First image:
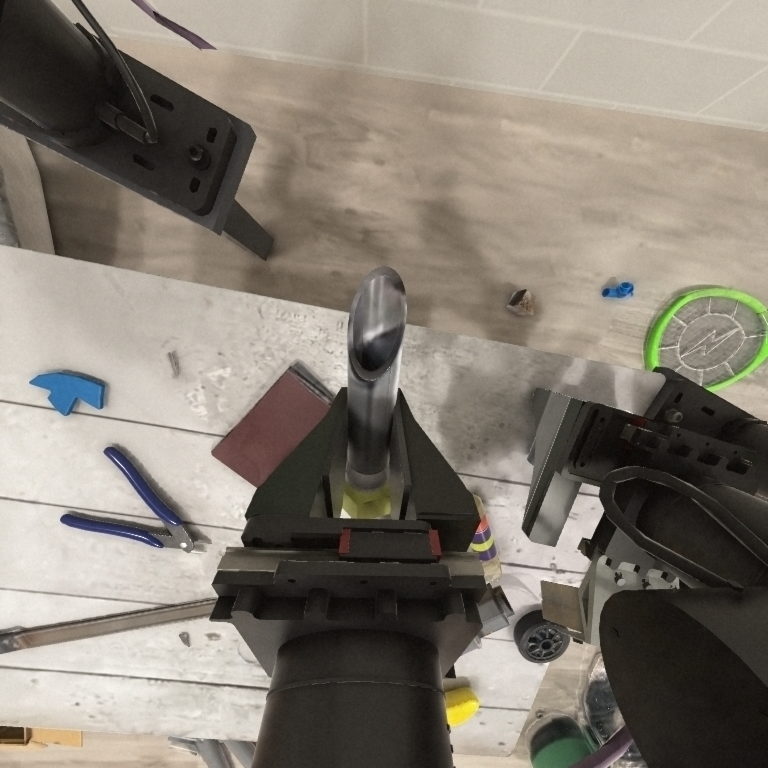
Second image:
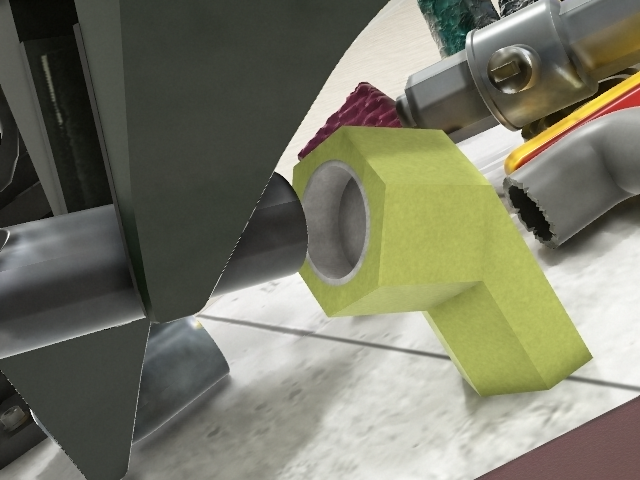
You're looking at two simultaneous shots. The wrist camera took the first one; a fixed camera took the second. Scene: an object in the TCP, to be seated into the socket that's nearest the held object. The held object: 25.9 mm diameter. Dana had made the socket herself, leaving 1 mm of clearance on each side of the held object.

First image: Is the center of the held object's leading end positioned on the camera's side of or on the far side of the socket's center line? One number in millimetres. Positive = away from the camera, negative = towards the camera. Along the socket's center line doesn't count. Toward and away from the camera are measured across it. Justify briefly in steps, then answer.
The first image: leading end at [368, 457], socket at [367, 469]
The second image: leading end at [277, 223], socket at [333, 222]
Let g be the gap along the axis, d the offset away from the first image's camera, and s the offset to the right in the first image
s ≈ 0.2 mm
In the first image it looks 7.2 mm out along the axis: 0.46 g + 0.89 d = 7.2
In the second image it looks 13.4 mm out along the axis: 0.83 g - 0.03 d + 0.56 s = 13.4
Solving: g = 16.0 mm, d = -0.2 mm
Final answer: -0.2
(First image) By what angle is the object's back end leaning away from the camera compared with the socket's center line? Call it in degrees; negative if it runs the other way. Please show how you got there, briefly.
Leading end at [368, 457]
50 mm back along its center line: [372, 393]
If it were straight, that would be at [372, 406]
The difference has a component of 14.4 px away from the camera
At about 1.46 px/mm, that's 14.4 / 1.46 = 9.9 mm
Its back end leans asin(9.9 / 50) = 11° that way, so its leading end points towards the camera
Final answer: +11
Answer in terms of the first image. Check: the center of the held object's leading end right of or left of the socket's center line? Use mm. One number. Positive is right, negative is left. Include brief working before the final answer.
Leading end at [368, 457], socket at [367, 469]
Gap along the axis ≈ 16.0 mm
Pushed straight in, it lands at [367, 470]
Its miss has a component of 0.4 px right
Scale that way ≈ 1.49 px/mm
Offset = 0.4 / 1.49 = 0.3 mm
Final answer: +0.3
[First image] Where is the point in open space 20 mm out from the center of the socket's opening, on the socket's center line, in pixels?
[368, 454]
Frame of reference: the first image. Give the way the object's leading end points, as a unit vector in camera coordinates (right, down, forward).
[-0.07, 0.83, 0.55]
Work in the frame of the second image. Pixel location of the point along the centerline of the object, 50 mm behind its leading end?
[85, 271]
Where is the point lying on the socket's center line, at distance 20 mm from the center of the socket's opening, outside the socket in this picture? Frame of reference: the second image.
[263, 223]
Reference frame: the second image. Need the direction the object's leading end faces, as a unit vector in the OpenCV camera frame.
[0.81, -0.22, 0.55]
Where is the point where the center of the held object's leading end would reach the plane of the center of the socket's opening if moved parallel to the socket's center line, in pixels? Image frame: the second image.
[332, 222]
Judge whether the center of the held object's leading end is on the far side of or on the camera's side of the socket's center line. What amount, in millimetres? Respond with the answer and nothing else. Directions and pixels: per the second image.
far side, 0.3 mm
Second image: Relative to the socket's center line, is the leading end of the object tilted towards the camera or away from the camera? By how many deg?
away, 1°
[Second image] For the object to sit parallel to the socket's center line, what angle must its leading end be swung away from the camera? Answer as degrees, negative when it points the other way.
-1
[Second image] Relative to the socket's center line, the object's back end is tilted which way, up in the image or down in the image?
down
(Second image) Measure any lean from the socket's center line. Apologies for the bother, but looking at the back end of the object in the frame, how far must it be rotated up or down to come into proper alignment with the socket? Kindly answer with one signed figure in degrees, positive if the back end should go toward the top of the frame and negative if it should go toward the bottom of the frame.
+11°
